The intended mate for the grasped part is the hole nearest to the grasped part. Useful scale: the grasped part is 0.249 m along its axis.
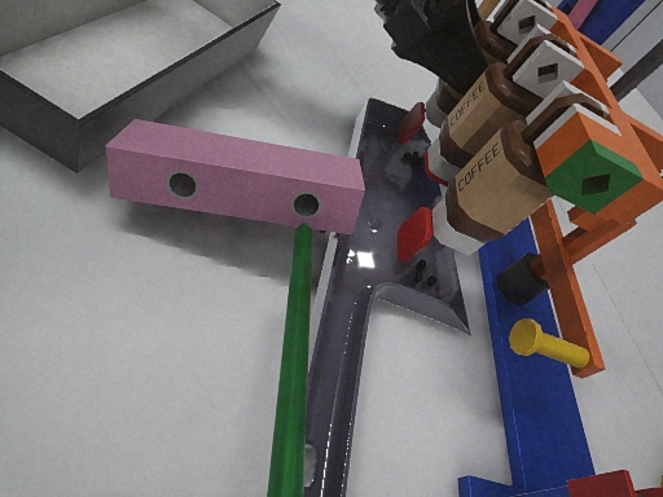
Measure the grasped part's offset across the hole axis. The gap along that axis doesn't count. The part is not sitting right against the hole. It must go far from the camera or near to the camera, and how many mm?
Near to the camera, by 3.0 mm.
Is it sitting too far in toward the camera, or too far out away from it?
Too far out away from it
